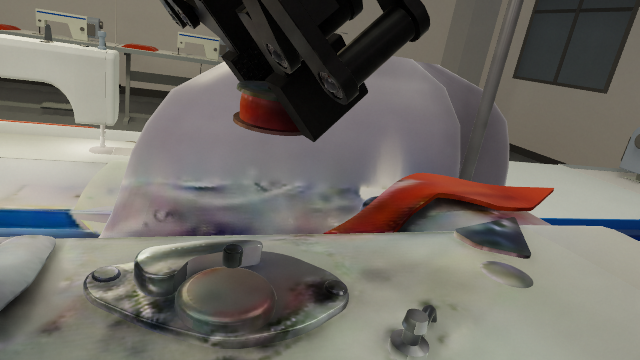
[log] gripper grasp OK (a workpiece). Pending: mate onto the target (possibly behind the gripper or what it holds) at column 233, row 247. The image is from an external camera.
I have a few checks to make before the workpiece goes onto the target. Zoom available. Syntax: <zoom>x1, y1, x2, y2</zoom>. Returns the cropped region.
<zoom>140, 50, 370, 280</zoom>
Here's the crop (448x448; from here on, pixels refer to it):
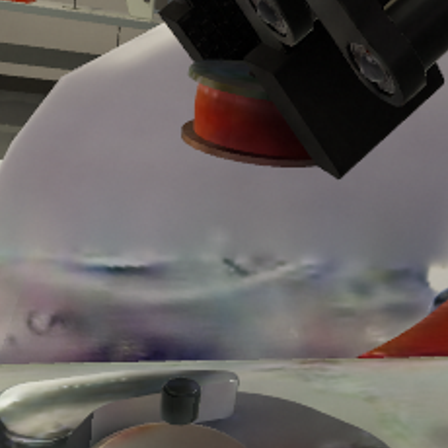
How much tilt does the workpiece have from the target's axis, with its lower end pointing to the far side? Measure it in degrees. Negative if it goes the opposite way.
+4
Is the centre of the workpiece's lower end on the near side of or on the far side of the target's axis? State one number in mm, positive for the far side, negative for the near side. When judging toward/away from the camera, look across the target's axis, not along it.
+5
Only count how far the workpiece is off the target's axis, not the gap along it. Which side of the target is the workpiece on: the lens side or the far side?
the far side
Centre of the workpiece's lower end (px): (260, 143)
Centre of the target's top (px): (181, 385)
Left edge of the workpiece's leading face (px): (180, 134)
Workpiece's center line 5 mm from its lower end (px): (264, 107)
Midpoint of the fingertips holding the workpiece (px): (322, 89)
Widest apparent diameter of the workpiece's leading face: 158 px
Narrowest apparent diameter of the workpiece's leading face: 42 px
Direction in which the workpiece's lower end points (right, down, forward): [-0.15, 0.91, 0.38]
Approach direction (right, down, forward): [-0.16, 0.94, 0.31]
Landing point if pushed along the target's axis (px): (231, 372)
